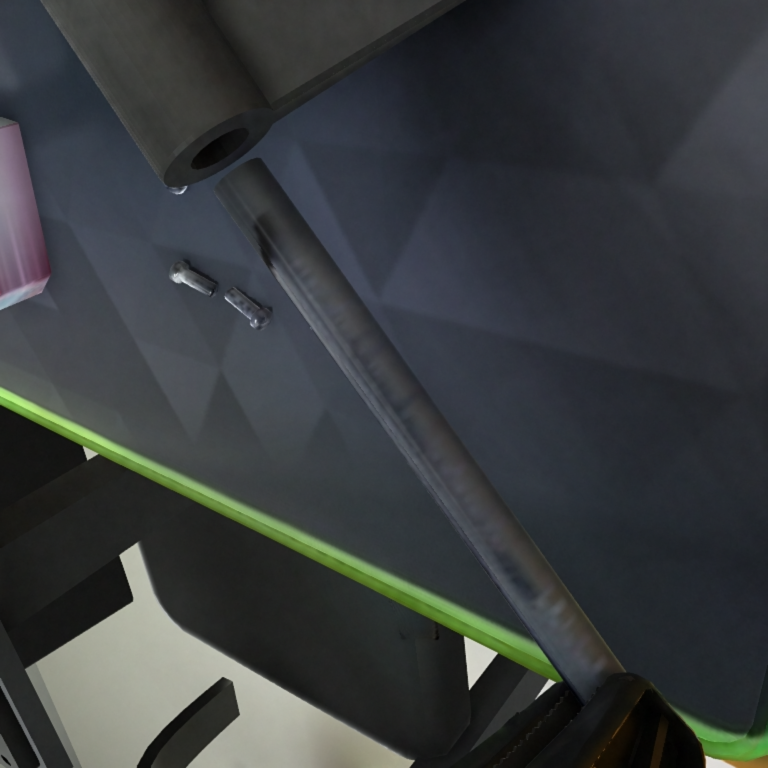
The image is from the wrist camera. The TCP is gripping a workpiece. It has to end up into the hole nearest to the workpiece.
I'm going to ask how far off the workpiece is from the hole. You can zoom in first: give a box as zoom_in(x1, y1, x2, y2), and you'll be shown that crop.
zoom_in(150, 120, 400, 370)
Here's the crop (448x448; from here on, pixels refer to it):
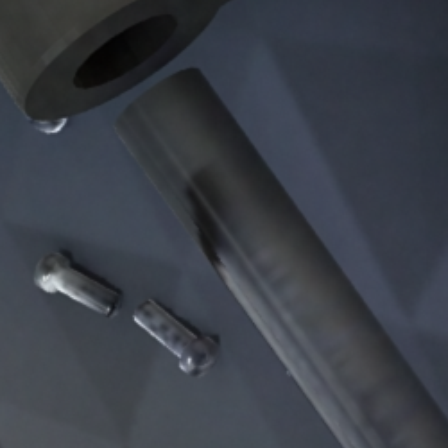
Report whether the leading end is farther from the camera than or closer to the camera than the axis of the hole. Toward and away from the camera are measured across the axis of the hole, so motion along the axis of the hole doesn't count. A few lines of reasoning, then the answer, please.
Leading end at (156, 99), hole at (125, 52)
Gap along the axis ≈ 2.4 mm
Pushed straight in, it lands at (137, 70)
Its miss has a component of 21.2 px farther from the camera
Scale that way ≈ 4.55 px/mm
Offset = 21.2 / 4.55 = 4.7 mm
Final answer: Farther
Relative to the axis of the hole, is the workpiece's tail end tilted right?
Yes
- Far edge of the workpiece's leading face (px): (164, 110)
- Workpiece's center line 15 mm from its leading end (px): (285, 279)
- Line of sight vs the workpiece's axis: 75°
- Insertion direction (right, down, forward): [-0.55, -0.83, -0.04]
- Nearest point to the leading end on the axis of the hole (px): (146, 82)
